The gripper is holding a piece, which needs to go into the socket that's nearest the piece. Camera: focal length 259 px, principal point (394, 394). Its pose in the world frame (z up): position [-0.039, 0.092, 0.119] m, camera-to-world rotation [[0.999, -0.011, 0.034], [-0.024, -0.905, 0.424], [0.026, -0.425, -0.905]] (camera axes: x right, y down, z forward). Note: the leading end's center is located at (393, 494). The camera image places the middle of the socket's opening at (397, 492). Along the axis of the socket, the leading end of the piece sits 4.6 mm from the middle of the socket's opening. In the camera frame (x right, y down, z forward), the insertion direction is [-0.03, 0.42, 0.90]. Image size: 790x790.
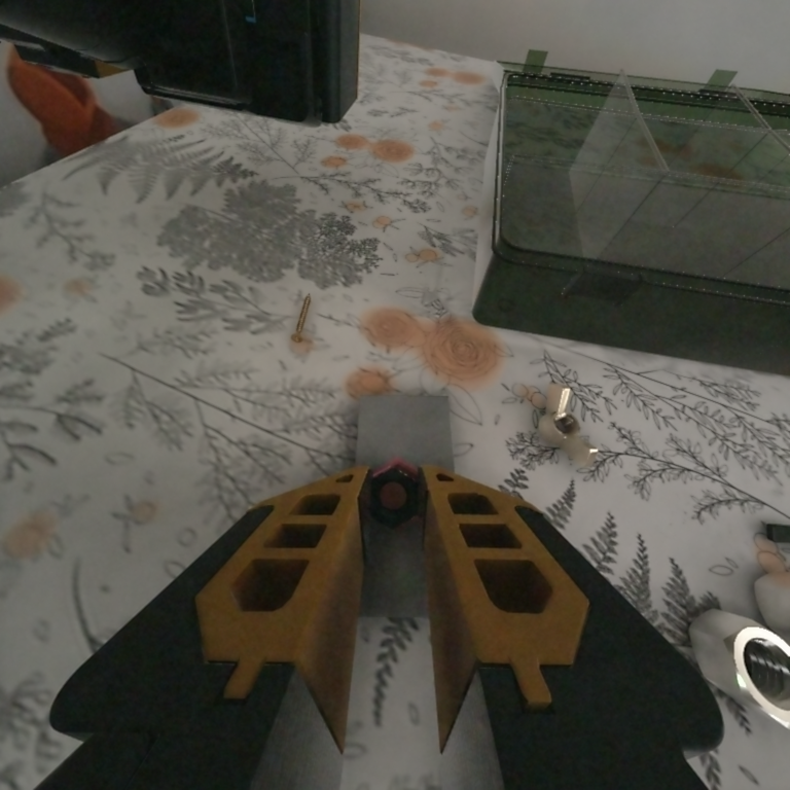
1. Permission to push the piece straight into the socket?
No. Tilt the piece's tail end 2 degrees right and 10 degrees up in the image, pivoting on its leading end. Shift the piece 2 mm right. Then guide it straight in.
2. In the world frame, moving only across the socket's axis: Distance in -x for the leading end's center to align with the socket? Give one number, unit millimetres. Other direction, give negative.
-2
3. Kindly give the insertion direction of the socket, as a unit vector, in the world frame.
[0.00, 0.00, -1.00]
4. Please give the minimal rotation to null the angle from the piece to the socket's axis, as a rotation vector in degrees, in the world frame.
[-10, 3, 0]
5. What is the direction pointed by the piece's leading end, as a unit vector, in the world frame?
[0.04, 0.17, -0.98]
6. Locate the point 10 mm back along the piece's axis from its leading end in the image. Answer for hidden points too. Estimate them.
(392, 497)
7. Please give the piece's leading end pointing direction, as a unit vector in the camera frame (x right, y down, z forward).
[0.01, 0.26, 0.96]
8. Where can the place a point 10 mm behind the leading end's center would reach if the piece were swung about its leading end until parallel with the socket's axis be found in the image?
(394, 492)
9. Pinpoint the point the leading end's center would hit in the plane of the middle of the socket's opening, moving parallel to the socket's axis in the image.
(393, 495)
